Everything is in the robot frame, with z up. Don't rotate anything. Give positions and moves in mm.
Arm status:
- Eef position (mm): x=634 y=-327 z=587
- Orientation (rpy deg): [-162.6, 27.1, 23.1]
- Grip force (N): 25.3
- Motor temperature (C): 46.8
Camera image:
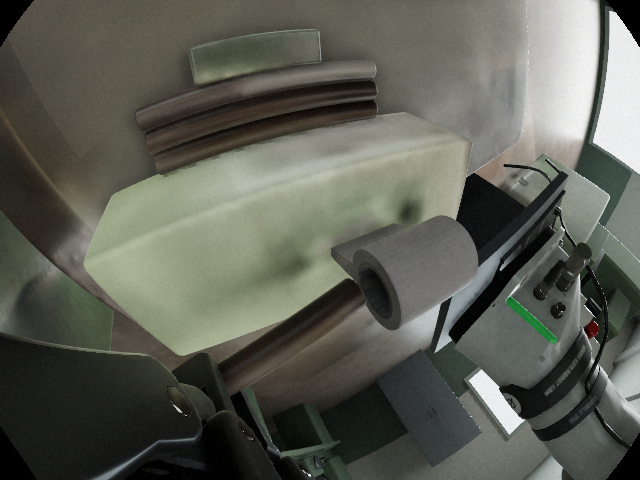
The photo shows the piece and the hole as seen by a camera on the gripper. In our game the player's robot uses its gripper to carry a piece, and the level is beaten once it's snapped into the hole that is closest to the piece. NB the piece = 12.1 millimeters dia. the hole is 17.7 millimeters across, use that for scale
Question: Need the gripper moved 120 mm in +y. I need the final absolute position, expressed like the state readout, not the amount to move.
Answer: x=634 y=-207 z=587
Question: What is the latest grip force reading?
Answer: 25.3 N
